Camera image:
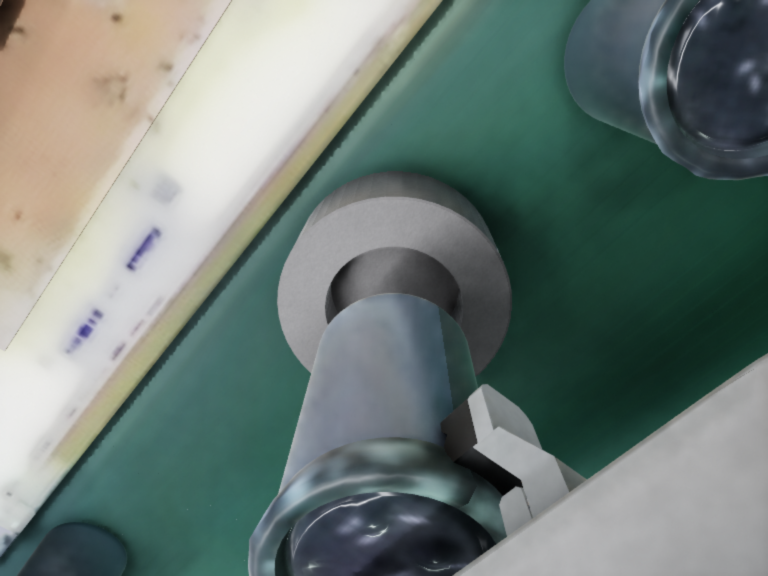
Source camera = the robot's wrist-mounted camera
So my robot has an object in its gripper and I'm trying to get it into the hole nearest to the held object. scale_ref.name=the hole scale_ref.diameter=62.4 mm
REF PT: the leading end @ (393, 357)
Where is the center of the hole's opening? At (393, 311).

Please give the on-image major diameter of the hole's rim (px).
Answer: 138
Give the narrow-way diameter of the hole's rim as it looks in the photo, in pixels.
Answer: 122
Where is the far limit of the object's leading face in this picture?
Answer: (391, 416)
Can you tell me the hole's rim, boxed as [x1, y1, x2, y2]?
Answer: [324, 246, 462, 369]
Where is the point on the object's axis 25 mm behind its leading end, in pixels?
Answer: (392, 395)
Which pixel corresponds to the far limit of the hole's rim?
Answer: (392, 369)
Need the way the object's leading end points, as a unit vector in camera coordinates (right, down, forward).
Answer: [0.03, -0.42, 0.91]
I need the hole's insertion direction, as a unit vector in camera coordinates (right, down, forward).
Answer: [0.03, -0.43, 0.90]
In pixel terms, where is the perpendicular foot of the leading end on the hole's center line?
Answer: (392, 350)
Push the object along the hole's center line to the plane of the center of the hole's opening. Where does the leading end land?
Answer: (394, 317)
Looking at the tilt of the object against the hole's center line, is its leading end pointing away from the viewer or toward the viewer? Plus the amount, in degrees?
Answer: 1° away
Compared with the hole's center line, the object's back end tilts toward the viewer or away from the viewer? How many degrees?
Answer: 1° toward
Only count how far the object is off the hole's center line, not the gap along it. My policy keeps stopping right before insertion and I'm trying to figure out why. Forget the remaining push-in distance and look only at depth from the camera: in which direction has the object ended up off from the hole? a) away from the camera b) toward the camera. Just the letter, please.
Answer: a
